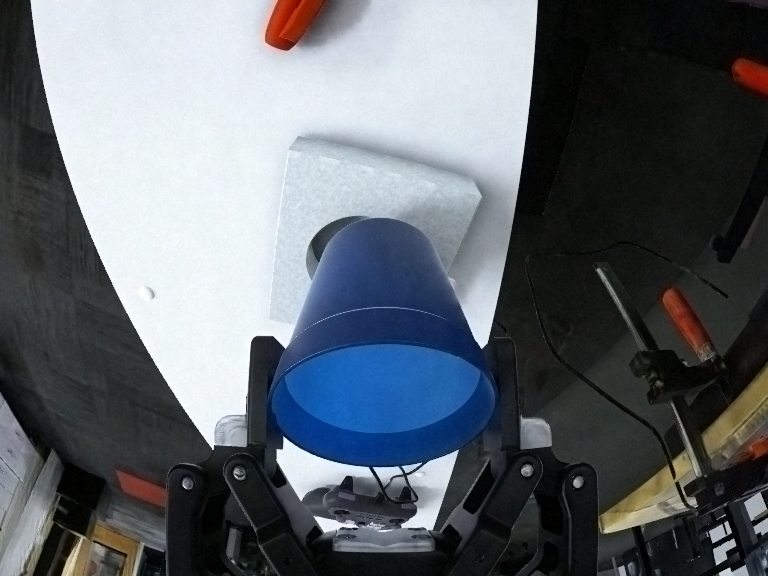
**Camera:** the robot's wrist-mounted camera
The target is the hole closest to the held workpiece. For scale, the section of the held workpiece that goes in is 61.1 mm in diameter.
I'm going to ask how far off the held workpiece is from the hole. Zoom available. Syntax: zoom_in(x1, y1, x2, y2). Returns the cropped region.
zoom_in(150, 50, 580, 480)
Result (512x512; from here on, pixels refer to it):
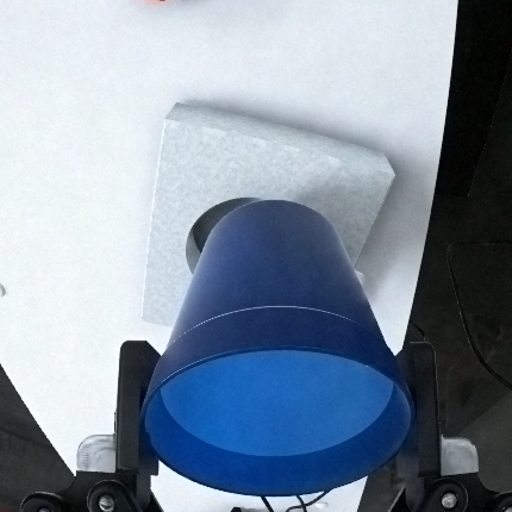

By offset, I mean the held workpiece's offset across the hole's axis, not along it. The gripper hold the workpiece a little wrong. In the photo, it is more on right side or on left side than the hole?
Right side

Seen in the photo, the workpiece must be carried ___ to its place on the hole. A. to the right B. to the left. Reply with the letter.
B

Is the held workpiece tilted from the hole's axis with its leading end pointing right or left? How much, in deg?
1° left

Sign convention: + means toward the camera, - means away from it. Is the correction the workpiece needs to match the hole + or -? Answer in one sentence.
The correction is -.

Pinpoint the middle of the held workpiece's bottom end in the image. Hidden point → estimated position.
(273, 258)

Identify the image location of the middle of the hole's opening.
(250, 256)

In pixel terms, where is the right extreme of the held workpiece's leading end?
(341, 261)

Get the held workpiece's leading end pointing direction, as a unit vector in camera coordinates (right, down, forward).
[-0.02, -0.63, 0.78]

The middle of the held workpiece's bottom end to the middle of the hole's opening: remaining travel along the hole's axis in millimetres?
24.1 mm

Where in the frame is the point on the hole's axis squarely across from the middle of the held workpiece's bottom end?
(248, 288)

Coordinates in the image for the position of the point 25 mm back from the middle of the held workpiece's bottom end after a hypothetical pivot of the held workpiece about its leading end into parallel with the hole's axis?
(273, 298)

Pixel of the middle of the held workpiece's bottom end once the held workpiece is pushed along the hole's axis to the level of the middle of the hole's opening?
(274, 228)
